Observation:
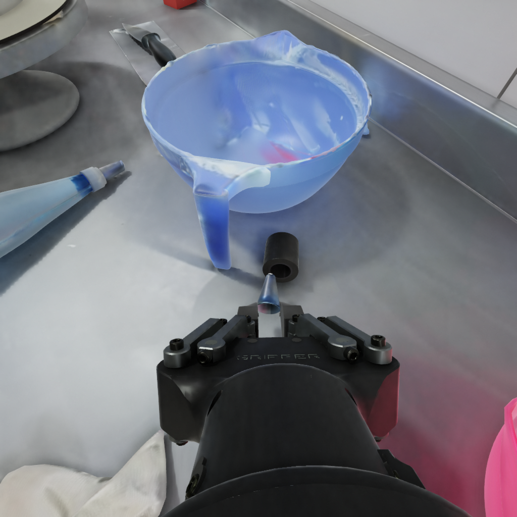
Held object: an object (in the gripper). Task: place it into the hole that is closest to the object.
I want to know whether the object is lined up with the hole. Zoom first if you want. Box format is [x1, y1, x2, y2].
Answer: [210, 240, 310, 340]
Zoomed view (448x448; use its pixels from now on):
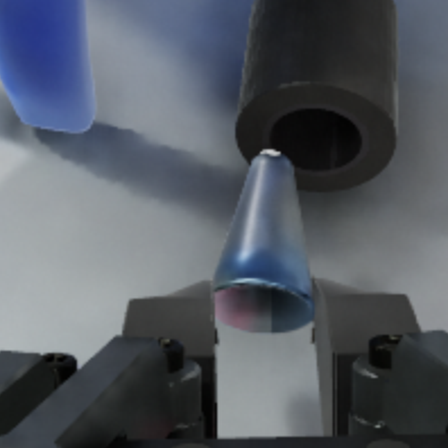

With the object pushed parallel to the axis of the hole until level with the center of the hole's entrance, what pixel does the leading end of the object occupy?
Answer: (277, 111)

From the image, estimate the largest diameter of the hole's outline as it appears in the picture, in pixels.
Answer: 92 px

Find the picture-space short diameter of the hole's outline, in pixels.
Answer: 62 px

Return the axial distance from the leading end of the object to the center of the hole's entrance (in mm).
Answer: 11 mm

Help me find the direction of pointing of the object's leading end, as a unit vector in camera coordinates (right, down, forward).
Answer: [0.09, -0.80, 0.59]

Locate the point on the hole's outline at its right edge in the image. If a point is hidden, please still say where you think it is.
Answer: (361, 144)

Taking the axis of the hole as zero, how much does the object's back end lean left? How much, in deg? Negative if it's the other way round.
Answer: -0.7

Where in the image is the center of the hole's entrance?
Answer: (315, 140)

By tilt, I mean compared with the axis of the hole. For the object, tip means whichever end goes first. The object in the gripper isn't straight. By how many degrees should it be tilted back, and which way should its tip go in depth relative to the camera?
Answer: 8.1°, tip away from the camera

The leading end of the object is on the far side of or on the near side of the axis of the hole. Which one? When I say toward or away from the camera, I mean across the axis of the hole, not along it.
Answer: Near side

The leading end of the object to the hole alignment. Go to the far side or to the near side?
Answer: Far side

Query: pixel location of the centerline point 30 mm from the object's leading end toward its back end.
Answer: (260, 305)

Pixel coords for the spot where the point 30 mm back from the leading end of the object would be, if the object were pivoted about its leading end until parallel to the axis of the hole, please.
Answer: (258, 291)

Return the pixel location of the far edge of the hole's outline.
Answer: (312, 170)

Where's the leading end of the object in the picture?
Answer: (273, 154)
